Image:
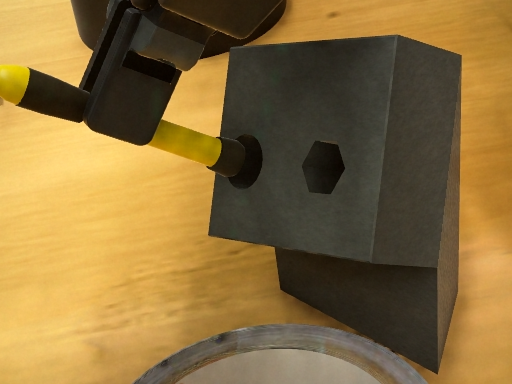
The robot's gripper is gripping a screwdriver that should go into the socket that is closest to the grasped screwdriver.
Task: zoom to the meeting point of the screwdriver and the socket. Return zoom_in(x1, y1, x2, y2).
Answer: zoom_in(160, 90, 310, 240)
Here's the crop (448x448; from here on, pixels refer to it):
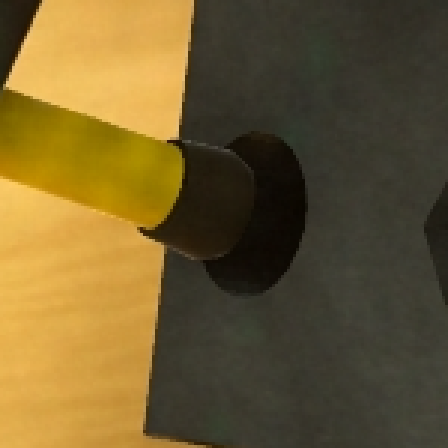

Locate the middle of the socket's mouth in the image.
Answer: (250, 214)

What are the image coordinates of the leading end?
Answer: (227, 210)

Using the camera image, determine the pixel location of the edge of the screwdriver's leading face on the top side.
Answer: (243, 158)

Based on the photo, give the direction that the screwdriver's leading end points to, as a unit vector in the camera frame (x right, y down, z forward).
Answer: [0.82, 0.27, 0.50]

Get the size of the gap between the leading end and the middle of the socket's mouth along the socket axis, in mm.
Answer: 3.0 mm

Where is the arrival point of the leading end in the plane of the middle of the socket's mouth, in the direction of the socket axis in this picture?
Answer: (247, 213)

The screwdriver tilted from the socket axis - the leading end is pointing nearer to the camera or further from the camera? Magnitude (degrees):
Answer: Nearer, 11.2°

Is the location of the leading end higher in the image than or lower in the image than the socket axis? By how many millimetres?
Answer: 0.0 mm

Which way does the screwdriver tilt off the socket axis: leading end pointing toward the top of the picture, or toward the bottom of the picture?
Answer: Down

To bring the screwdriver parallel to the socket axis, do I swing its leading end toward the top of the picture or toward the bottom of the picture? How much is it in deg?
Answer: Up, 8.9°

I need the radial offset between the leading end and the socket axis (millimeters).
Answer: 0.5 mm
